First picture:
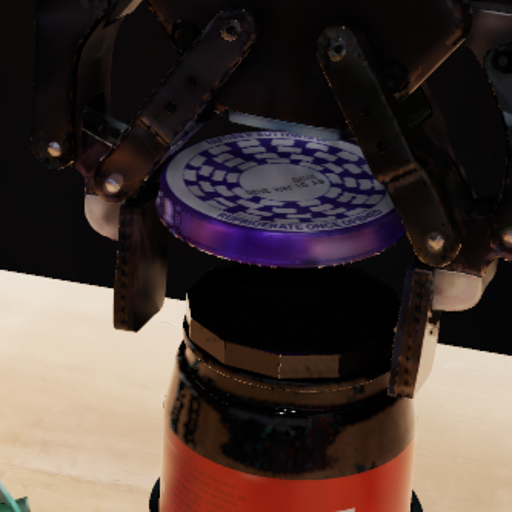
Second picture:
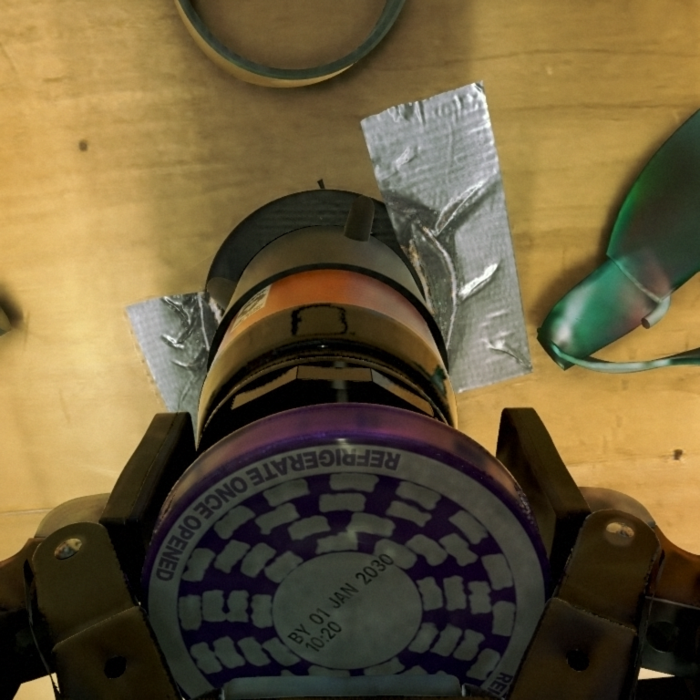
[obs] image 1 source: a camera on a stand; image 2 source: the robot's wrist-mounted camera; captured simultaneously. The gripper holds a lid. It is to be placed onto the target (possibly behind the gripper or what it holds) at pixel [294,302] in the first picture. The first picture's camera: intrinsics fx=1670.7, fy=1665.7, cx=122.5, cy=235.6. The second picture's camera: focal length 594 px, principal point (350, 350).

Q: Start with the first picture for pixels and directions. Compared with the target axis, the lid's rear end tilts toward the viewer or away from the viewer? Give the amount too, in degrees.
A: toward, 1°

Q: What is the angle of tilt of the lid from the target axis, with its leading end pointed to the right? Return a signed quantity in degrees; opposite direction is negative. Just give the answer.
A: 0

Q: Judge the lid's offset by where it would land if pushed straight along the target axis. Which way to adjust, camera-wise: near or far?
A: Far.

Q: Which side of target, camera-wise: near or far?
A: Near.
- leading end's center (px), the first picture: (282, 209)
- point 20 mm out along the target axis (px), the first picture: (298, 236)
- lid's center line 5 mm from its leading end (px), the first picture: (283, 192)
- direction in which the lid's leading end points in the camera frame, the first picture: [-0.01, 0.89, 0.45]
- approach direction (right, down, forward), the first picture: [-0.01, 0.90, 0.43]
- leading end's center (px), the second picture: (346, 577)
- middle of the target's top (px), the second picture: (329, 500)
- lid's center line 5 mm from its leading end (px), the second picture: (346, 598)
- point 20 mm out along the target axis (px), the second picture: (328, 563)
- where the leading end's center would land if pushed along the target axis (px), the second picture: (343, 480)
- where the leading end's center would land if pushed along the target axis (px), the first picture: (277, 307)

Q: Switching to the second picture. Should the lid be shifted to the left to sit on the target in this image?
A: Yes
